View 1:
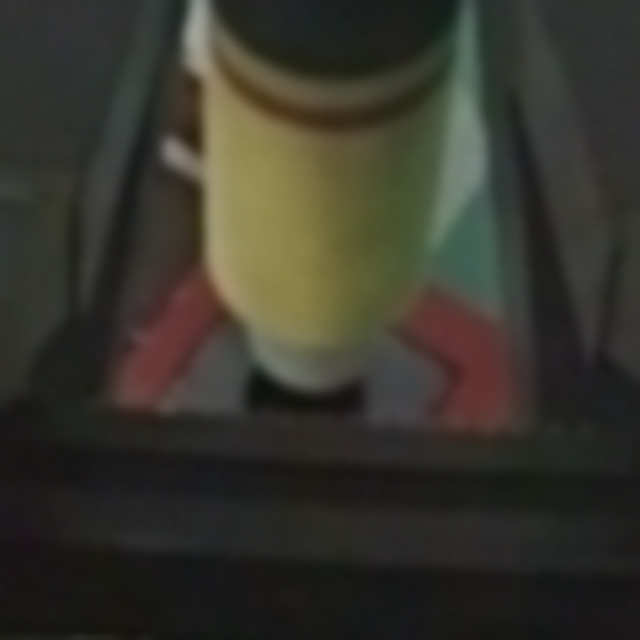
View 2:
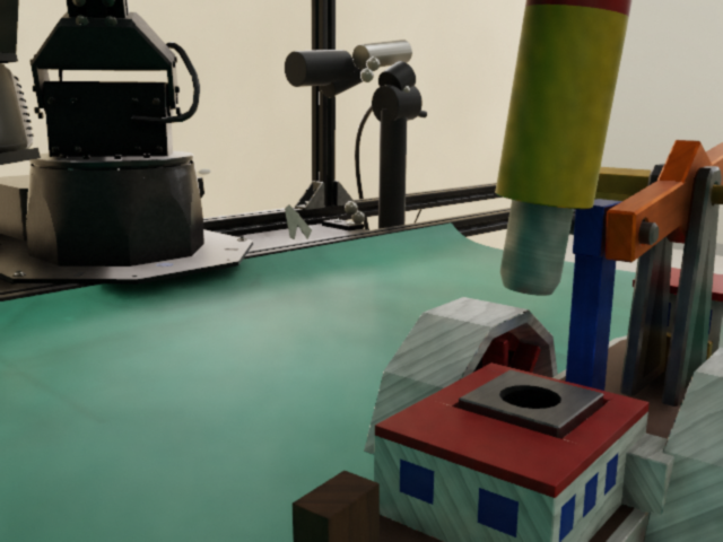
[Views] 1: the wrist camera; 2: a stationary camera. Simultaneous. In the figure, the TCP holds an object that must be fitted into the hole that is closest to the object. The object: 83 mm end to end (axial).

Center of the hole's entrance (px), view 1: x=305, y=401
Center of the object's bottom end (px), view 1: x=315, y=341
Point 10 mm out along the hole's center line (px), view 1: x=308, y=374
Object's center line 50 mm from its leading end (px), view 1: x=328, y=97
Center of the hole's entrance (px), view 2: x=530, y=396
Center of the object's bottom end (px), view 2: x=527, y=288
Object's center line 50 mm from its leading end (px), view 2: x=566, y=69
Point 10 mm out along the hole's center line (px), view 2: x=532, y=357
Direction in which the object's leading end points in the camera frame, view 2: [-0.12, 0.97, 0.22]
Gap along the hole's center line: 27.0 mm
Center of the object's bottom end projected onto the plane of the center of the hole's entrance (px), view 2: x=521, y=396
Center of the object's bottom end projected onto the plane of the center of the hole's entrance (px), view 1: x=307, y=419
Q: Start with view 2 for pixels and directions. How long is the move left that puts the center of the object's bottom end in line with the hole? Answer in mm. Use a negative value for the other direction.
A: -2.1
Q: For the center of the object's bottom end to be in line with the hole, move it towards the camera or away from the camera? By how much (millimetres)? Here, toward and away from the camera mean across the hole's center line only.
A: Away, 0.5 mm
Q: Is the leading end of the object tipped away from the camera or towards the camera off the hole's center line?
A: Towards
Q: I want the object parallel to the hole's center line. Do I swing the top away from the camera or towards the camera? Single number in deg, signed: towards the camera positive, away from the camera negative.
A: 2
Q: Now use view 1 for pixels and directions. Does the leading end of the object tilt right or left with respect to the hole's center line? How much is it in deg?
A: Right, 1°
